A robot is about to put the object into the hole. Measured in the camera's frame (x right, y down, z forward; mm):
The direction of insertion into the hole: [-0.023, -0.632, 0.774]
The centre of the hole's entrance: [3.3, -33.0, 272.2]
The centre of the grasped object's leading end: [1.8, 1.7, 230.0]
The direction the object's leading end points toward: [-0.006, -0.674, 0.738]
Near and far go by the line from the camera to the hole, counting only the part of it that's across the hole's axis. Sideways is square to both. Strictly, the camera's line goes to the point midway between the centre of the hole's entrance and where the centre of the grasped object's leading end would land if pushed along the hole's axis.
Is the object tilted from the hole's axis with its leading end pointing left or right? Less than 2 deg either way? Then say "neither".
neither
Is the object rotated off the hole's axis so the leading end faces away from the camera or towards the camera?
towards
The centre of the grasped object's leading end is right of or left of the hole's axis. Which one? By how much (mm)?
left, 2.7 mm
